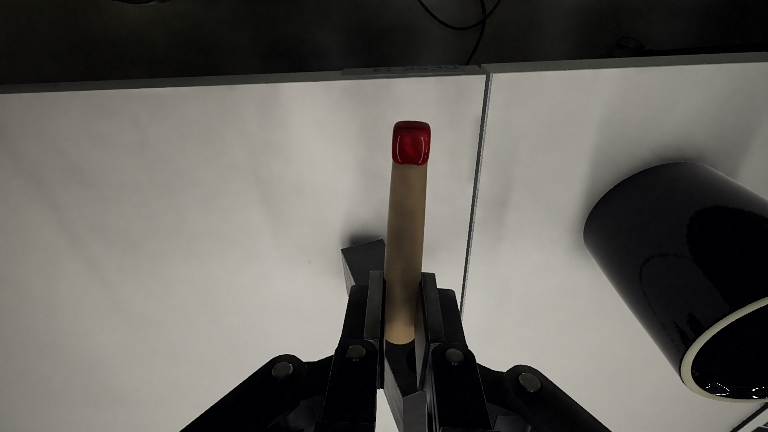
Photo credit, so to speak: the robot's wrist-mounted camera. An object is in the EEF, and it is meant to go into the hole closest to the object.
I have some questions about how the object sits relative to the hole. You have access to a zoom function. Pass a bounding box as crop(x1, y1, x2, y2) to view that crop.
crop(260, 180, 500, 420)
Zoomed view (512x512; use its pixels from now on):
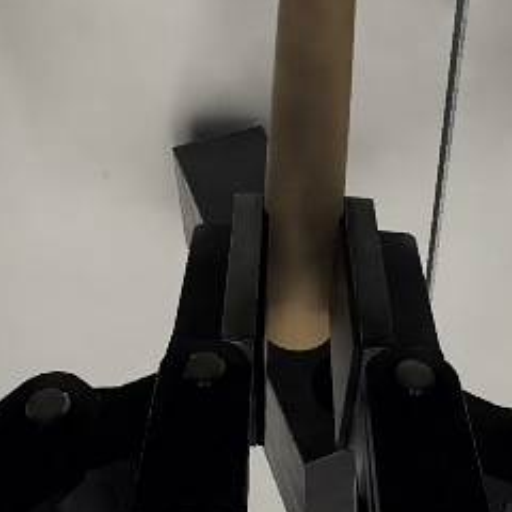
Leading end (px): [296, 319]
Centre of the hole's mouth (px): [347, 383]
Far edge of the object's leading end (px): [297, 291]
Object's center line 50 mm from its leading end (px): [311, 95]
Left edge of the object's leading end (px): [258, 316]
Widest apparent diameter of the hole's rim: 73 px
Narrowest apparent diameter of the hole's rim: 64 px
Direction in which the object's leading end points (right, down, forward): [-0.03, 0.88, 0.48]
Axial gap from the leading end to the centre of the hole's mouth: 26.6 mm
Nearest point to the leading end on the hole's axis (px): [350, 302]
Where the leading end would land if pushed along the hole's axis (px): [298, 401]
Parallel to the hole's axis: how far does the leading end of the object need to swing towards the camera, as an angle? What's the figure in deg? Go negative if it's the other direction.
-5
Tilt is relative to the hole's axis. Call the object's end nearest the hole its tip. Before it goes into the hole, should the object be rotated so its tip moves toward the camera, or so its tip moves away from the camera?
It should be rotated so its tip moves away from the camera.
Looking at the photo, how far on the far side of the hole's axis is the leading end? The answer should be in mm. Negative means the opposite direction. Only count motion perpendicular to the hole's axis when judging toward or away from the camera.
-4.5
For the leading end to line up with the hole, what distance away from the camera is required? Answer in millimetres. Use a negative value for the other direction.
4.5
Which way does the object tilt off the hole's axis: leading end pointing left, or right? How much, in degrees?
Left, 4°
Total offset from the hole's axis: 11.4 mm
